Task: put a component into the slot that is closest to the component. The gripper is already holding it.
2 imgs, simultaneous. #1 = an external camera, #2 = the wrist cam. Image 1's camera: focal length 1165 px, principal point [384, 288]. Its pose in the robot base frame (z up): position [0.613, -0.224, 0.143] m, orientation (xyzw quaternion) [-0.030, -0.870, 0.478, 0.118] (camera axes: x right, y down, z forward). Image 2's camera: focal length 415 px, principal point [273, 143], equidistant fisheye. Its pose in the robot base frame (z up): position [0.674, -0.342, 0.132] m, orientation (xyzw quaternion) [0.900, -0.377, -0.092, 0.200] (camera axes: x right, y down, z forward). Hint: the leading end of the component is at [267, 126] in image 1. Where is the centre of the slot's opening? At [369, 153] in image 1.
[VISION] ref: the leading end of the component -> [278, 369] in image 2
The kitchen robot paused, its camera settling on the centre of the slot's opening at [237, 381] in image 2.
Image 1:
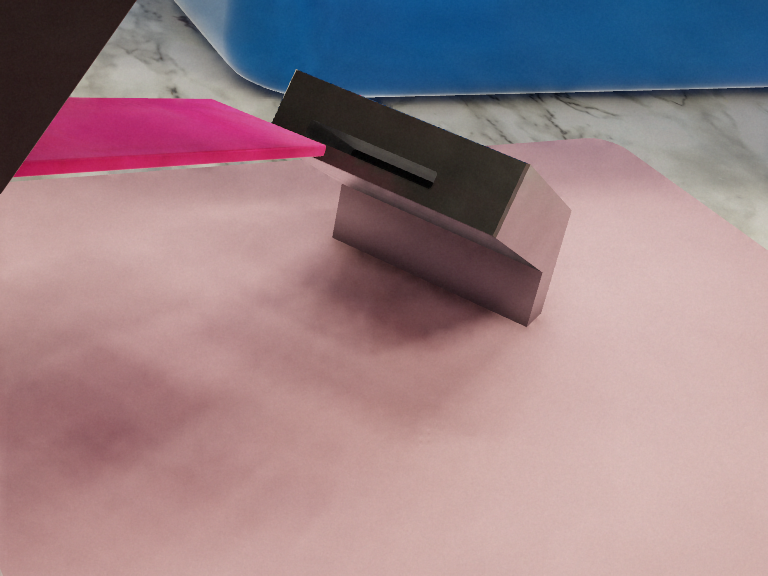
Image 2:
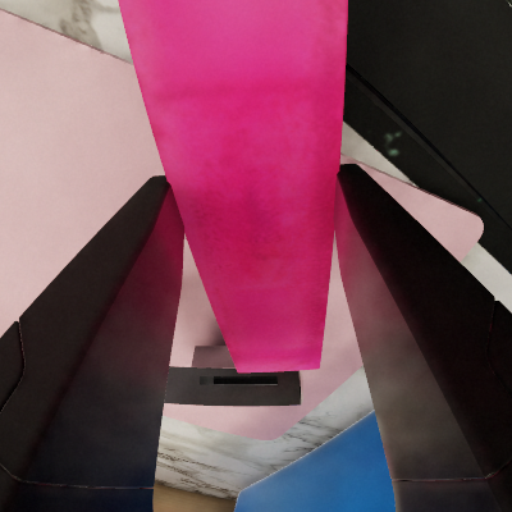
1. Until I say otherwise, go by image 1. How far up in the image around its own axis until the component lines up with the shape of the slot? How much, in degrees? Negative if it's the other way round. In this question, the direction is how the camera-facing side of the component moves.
-1
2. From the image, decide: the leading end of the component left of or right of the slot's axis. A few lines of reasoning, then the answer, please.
Leading end at [267, 126], slot at [369, 153]
Gap along the axis ≈ 12.5 mm
Pushed straight in, it lands at [293, 143]
Its miss has a component of 76.7 px left
Scale that way ≈ 4.66 px/mm
Offset = 76.7 / 4.66 = 16.5 mm
Final answer: Left
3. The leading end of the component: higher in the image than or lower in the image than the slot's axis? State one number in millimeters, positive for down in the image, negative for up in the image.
-3.6
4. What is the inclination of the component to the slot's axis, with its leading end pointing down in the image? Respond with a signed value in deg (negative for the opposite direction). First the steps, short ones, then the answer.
Leading end at [267, 126]
50 mm back along its center line: [86, 131]
If it were straight, that would be at [129, 39]
The difference has a component of 81.1 px down in the image
At about 6.26 px/mm, that's 81.1 / 6.26 = 13.0 mm
Its rear end leans asin(13.0 / 50) = 15° that way, so its leading end points up in the image
Final answer: -15
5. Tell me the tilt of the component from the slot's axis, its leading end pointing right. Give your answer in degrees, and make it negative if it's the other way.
10
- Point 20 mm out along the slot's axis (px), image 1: [332, 126]
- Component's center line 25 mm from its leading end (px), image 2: [274, 342]
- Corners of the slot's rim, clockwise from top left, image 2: [199, 375], [277, 375], [277, 385], [199, 385]
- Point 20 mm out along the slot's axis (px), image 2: [227, 381]
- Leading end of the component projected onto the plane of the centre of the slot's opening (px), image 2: [281, 369]
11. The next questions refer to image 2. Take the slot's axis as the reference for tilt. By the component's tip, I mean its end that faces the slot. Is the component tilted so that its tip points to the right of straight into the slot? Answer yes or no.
no
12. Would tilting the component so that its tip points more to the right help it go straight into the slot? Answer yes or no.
yes
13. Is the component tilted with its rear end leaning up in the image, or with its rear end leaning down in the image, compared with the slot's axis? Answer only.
Up
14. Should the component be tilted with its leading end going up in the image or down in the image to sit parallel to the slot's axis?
Up
